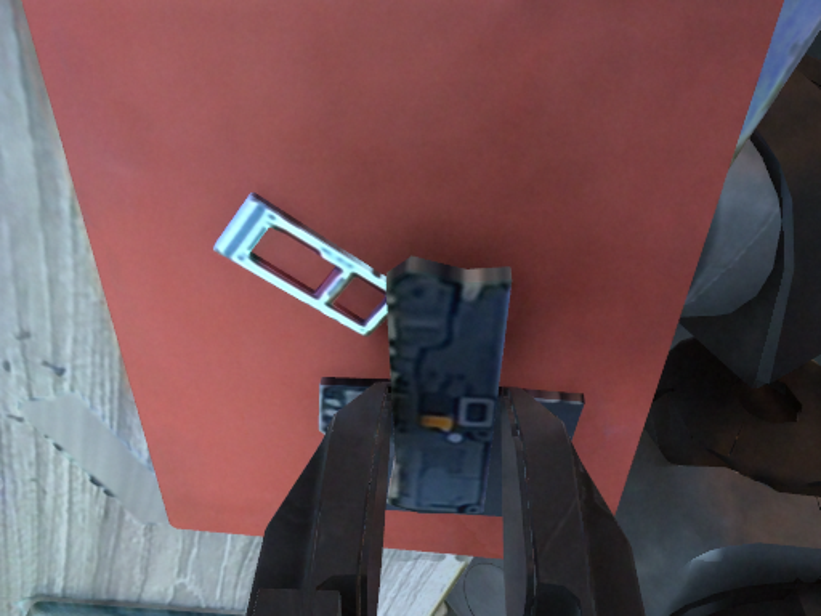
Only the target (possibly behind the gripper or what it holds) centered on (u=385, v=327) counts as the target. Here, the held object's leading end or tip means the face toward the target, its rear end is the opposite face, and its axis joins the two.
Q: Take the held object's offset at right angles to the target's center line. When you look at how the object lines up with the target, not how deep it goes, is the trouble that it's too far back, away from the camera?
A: Yes
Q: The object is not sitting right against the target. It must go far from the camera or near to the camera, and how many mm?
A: Near to the camera, by 4 mm.
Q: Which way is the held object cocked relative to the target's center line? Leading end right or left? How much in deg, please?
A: 1 degree left
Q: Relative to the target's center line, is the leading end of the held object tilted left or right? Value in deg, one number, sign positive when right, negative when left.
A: -1
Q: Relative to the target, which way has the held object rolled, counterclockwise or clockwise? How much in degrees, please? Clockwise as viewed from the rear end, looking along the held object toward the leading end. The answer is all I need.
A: 1 degree counterclockwise
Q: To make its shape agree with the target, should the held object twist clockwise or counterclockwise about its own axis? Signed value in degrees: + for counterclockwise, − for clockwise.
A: -1
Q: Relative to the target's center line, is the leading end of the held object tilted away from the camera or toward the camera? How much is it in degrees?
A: 0 degrees
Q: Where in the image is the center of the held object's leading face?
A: [441, 397]
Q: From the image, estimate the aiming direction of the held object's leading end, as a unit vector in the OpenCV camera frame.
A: [0.05, -0.64, 0.76]
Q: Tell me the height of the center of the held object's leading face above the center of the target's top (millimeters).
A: 14
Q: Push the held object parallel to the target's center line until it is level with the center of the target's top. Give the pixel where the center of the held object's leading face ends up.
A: [444, 347]
